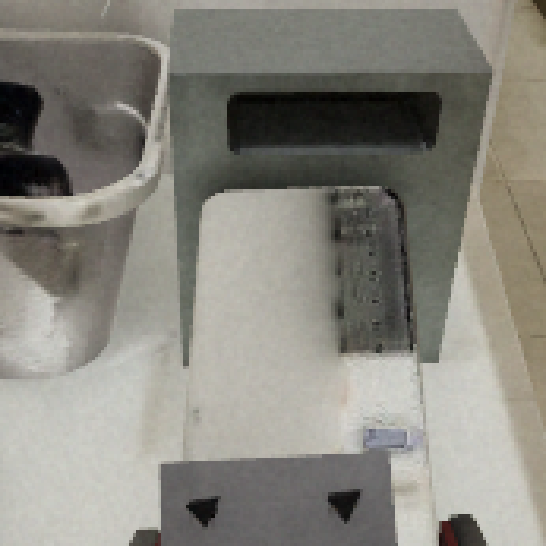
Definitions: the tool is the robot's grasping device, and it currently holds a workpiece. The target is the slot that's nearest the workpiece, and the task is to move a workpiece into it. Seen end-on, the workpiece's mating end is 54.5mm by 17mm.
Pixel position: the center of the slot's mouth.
(333, 123)
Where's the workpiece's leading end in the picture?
(302, 201)
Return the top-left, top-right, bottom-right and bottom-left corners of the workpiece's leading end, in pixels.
(211, 187), (392, 180), (389, 215), (219, 221)
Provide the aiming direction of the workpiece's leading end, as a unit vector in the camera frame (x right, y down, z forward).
[0.01, -0.85, 0.53]
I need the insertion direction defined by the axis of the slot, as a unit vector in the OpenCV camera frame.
[-0.04, -0.60, 0.80]
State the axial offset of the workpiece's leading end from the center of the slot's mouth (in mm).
5.2 mm
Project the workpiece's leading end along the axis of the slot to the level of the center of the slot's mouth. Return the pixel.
(301, 191)
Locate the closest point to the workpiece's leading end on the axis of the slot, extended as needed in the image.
(335, 133)
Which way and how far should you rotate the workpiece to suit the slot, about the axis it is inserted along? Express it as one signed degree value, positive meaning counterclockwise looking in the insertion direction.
-6°
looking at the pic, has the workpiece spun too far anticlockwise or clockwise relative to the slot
anticlockwise
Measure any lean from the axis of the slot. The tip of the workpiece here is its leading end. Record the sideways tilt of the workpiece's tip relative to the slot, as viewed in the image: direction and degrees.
Right, 7°
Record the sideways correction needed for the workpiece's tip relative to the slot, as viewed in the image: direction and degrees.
Left, 7°
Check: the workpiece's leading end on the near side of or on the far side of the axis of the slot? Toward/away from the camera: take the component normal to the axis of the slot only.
Far side
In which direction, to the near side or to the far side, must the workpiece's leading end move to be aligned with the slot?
Near side
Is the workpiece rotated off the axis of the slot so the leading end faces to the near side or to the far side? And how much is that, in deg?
Near side, 20 deg
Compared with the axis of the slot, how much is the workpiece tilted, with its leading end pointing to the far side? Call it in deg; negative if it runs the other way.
-20
